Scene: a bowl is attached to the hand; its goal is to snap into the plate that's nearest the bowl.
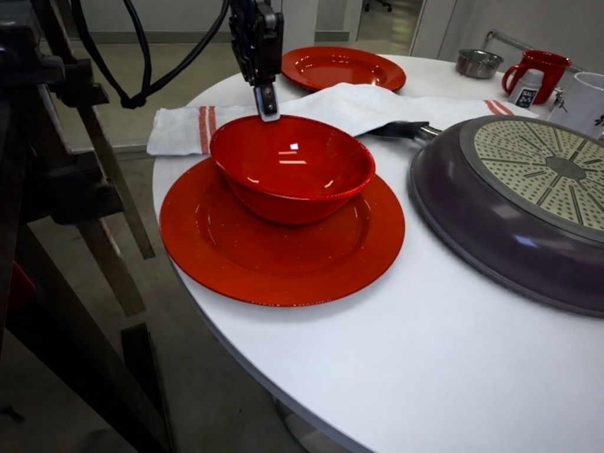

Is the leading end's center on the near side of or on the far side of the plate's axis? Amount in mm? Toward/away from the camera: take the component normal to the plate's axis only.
Far side, 10 mm
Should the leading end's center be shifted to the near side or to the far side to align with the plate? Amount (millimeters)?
Near side, 10 mm
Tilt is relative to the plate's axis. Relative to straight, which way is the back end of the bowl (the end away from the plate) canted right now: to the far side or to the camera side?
Far side
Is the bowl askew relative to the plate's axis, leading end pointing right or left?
Left
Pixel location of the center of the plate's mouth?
(284, 203)
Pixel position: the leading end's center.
(287, 194)
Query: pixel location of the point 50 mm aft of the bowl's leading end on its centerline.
(294, 154)
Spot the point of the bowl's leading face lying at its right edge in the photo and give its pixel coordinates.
(331, 200)
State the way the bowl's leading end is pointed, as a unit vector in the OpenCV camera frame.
[-0.16, 0.75, 0.65]
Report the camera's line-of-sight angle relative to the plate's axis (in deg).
50 degrees
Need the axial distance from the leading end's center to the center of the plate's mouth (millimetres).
5 mm
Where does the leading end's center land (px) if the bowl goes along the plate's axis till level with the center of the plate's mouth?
(287, 198)
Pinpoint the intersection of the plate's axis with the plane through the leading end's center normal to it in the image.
(284, 200)
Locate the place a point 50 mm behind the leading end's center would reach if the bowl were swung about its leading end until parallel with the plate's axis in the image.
(289, 155)
